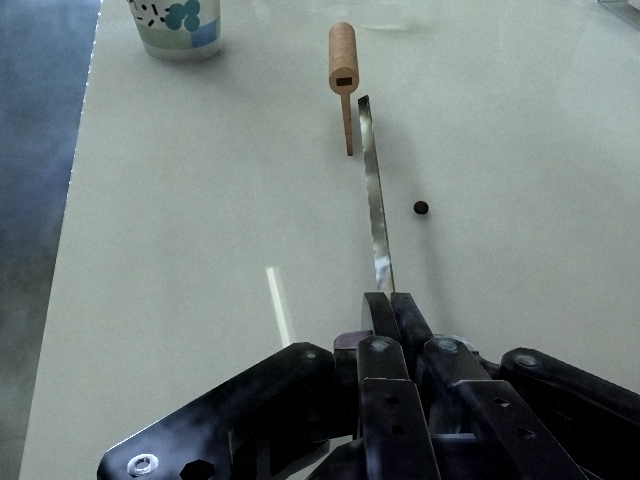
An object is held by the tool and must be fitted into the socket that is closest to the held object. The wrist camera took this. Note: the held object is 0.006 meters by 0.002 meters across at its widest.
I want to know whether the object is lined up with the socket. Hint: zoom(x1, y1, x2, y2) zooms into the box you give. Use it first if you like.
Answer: zoom(300, 50, 400, 150)
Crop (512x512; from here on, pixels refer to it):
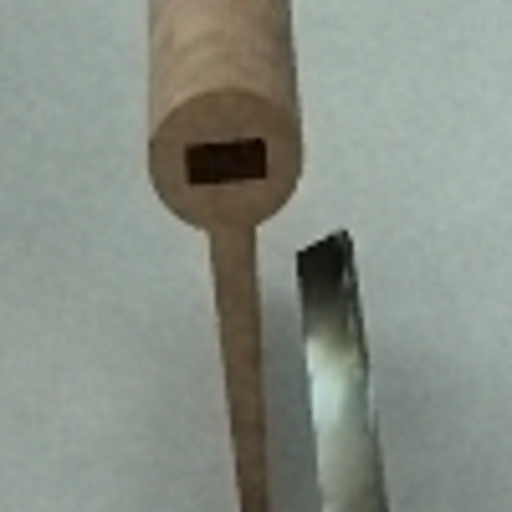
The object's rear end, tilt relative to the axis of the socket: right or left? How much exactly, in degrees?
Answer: Right, 1°
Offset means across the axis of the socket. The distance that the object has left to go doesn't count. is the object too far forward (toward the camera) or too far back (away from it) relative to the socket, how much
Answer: too far back, 7 mm
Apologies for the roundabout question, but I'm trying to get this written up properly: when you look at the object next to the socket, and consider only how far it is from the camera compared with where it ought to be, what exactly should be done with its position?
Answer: Move it closer to the camera
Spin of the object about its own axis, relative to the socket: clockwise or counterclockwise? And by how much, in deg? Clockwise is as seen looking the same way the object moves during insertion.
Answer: Counterclockwise, 26°
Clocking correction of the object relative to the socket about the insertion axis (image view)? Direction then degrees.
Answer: CW 26 deg
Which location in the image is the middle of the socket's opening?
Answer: [226, 162]
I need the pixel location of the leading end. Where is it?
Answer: [323, 247]
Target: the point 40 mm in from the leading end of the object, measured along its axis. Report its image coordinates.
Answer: [350, 464]
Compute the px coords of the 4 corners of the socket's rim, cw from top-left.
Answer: [183, 146], [265, 137], [268, 178], [187, 186]
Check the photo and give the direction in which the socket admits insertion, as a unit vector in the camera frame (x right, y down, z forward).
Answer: [0.01, -0.72, 0.69]
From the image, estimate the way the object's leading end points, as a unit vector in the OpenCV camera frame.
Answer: [0.00, -0.72, 0.69]
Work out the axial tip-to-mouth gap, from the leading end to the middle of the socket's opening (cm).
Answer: 0.7 cm
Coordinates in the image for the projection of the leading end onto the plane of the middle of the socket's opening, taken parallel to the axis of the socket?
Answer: [320, 212]
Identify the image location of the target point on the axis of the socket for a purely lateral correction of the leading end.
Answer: [227, 196]
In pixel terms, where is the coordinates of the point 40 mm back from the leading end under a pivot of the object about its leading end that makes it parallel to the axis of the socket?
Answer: [345, 463]
